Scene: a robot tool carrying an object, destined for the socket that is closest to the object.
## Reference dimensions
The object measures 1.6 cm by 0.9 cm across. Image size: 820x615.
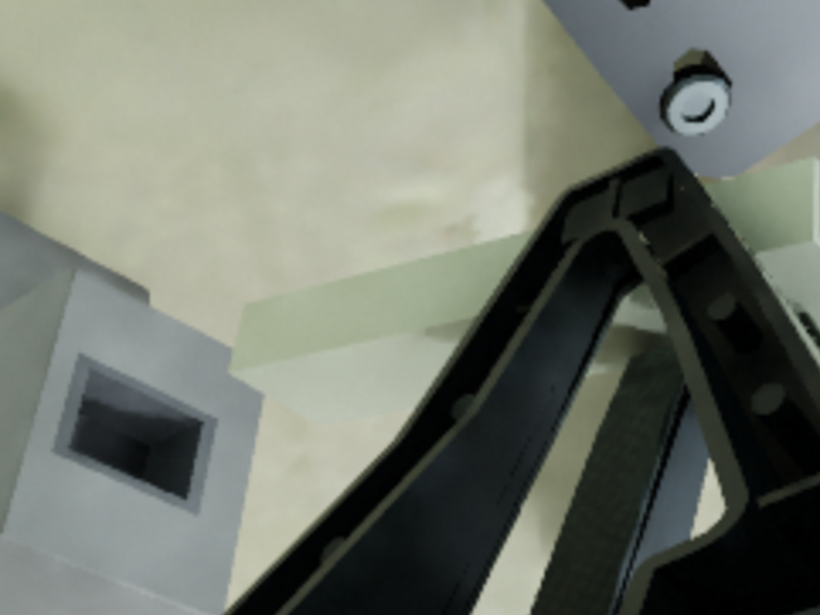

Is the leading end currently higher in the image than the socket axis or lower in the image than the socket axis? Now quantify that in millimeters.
0 mm
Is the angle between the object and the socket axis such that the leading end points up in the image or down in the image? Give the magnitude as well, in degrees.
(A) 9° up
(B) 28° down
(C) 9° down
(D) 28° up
A
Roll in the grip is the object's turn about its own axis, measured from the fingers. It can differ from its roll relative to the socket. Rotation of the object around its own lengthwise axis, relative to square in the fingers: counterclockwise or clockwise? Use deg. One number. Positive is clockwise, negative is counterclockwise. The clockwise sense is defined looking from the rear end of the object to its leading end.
-13
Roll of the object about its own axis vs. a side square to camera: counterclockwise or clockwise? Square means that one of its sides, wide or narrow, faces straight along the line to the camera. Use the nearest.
Clockwise
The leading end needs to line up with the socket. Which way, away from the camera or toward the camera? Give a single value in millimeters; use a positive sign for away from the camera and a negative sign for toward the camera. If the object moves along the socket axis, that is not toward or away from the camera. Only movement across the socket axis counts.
0
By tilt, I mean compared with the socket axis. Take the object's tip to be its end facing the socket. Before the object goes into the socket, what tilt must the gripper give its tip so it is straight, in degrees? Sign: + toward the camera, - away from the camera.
-3°
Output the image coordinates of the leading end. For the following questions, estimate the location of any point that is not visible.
[282, 366]
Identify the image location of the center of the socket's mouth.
[138, 434]
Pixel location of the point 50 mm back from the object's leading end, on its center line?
[631, 288]
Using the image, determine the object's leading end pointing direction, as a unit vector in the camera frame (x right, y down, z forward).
[-0.79, 0.25, 0.56]
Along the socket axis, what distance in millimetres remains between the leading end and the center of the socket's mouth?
30 mm
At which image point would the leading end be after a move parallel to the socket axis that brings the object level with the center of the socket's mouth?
[140, 432]
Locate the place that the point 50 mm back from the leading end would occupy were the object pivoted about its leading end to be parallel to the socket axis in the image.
[593, 221]
